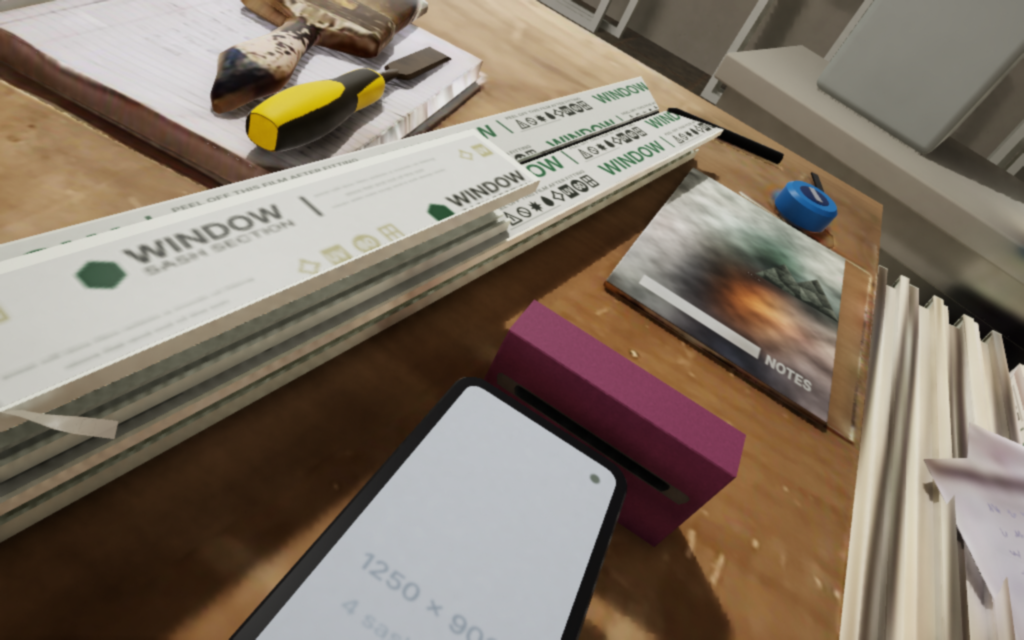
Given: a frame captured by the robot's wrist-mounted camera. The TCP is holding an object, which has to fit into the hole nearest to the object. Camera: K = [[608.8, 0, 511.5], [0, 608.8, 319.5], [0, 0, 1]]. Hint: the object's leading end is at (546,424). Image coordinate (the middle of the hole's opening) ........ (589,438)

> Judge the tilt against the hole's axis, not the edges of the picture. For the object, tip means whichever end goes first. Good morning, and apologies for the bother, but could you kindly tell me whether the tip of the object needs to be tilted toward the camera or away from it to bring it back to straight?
Toward
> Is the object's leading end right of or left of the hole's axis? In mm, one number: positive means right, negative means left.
-19.7
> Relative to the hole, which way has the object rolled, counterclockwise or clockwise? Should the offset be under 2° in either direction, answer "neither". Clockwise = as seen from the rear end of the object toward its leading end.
neither
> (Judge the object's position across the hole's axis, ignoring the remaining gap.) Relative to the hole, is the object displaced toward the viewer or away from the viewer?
Toward the viewer
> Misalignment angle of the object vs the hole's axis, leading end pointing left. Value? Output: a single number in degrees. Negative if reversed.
2
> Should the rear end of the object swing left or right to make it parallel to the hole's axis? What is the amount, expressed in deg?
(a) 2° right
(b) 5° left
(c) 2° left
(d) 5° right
c
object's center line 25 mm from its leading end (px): (525,460)
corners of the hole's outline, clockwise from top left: (516,383), (671,486), (663,493), (512,392)
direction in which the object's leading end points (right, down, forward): [0.37, -0.43, 0.82]
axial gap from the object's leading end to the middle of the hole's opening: 20.7 mm
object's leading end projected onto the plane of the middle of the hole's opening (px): (564,395)
